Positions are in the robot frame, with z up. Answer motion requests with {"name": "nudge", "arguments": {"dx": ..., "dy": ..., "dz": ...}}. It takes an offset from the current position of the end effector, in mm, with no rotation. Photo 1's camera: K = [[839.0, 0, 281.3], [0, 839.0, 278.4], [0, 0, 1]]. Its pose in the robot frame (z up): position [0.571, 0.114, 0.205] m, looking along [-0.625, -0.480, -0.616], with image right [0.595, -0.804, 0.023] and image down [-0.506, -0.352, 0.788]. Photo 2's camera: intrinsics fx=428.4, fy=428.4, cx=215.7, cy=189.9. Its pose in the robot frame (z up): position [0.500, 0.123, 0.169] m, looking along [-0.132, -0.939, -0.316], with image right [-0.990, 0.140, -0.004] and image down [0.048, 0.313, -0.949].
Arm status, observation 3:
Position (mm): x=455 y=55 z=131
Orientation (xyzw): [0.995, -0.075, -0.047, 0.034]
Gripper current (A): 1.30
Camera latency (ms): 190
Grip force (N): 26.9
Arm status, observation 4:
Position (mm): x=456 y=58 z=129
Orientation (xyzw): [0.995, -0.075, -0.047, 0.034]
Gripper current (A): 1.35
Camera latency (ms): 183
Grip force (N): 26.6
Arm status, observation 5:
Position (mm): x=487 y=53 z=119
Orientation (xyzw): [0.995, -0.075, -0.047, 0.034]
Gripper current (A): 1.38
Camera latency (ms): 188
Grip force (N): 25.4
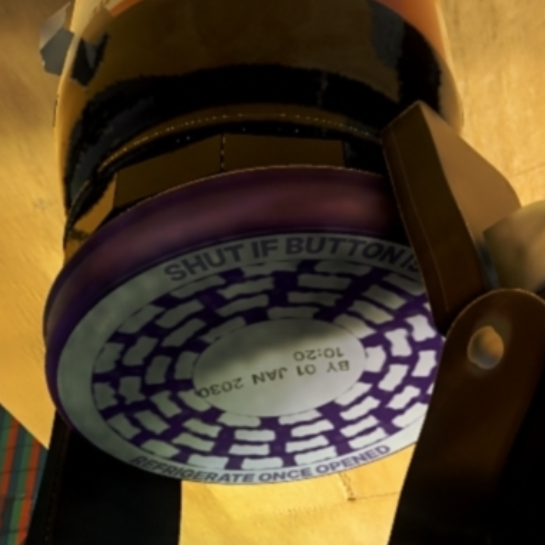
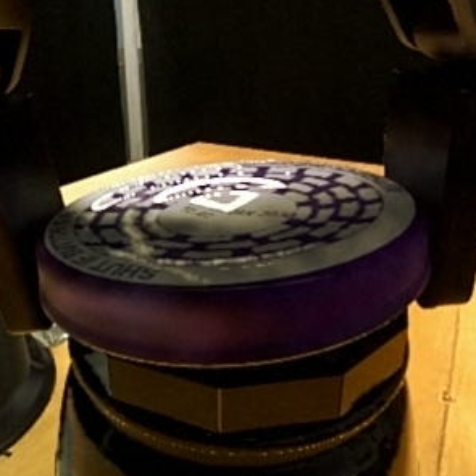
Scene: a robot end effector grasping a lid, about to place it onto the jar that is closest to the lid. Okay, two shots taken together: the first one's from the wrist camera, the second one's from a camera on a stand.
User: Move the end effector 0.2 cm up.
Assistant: {"name": "nudge", "arguments": {"dx": 0, "dy": 0, "dz": 2}}
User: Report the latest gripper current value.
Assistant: 1.38 A
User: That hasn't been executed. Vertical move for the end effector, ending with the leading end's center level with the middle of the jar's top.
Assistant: {"name": "nudge", "arguments": {"dx": 0, "dy": 0, "dz": -3}}
